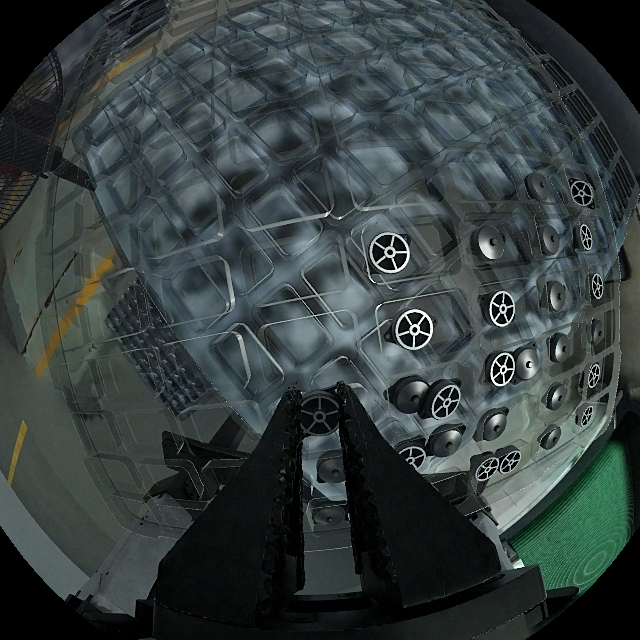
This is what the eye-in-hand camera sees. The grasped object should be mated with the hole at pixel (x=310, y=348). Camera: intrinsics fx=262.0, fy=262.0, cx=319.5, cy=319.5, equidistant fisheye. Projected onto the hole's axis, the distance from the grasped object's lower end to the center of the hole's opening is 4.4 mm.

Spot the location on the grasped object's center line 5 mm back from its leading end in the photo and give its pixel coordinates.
[319, 415]
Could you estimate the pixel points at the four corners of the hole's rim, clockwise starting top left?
[253, 326], [356, 306], [366, 370], [267, 387]
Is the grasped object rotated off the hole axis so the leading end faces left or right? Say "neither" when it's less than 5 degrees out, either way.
neither
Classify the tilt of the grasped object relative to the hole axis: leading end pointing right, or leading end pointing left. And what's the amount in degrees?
0 degrees
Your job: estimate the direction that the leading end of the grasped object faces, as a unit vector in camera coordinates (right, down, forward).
[0.00, -0.02, 1.00]
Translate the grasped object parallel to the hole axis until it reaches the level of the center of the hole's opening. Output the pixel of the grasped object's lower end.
[319, 406]
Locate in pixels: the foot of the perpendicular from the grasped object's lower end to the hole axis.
[310, 351]
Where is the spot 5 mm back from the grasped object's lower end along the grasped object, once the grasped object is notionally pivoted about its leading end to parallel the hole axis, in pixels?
[319, 415]
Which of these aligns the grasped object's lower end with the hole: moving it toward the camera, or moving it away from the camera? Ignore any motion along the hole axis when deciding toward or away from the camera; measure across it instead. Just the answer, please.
toward
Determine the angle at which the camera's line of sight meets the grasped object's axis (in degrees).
21 degrees
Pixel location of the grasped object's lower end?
[319, 410]
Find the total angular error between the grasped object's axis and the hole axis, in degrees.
4 degrees
